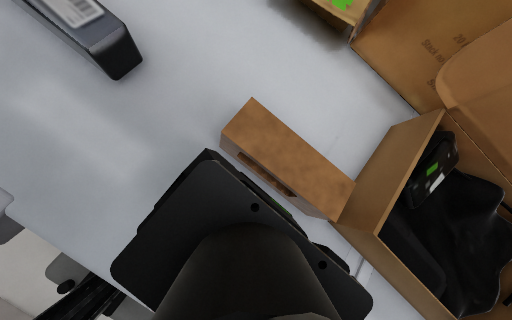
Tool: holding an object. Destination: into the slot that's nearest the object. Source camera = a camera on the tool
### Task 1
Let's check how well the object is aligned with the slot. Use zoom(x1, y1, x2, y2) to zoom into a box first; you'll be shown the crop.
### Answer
zoom(220, 100, 370, 250)
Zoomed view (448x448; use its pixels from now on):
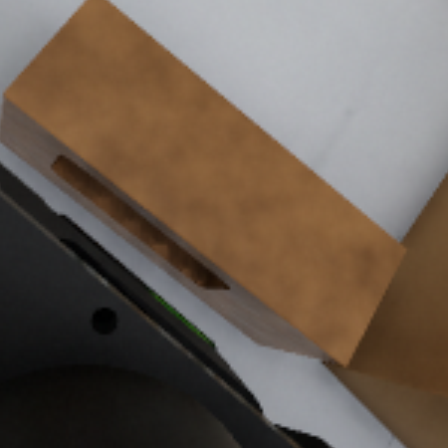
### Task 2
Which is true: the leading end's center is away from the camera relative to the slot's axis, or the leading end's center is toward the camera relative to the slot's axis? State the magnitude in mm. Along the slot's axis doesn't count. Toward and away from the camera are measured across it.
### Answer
Can't tell exactly from this view: somewhere between 14.0 mm toward and 4.0 mm away. A closer look or another angle would help.
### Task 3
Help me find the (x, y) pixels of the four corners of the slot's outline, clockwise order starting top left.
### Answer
[61, 151], [235, 289], [201, 288], [49, 168]
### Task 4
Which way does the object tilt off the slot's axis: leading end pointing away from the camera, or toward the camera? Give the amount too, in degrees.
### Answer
0 deg
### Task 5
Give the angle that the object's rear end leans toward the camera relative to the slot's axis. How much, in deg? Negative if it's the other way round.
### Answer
0
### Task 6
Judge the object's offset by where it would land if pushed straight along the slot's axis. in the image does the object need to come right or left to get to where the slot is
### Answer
left
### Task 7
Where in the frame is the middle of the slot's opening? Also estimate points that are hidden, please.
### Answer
[137, 225]
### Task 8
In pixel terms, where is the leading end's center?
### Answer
[133, 279]
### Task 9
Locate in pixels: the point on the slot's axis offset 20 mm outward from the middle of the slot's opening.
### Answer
[105, 270]
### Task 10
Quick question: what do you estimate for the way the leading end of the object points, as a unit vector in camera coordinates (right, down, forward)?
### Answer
[0.62, -0.73, 0.29]
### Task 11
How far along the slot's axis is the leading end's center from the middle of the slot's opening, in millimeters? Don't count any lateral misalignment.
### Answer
17.2 mm
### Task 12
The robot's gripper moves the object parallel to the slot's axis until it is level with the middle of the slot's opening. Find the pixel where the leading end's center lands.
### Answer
[161, 239]
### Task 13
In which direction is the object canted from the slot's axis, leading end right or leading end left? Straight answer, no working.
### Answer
Right
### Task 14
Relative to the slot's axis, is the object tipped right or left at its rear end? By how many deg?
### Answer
Left, 3 deg
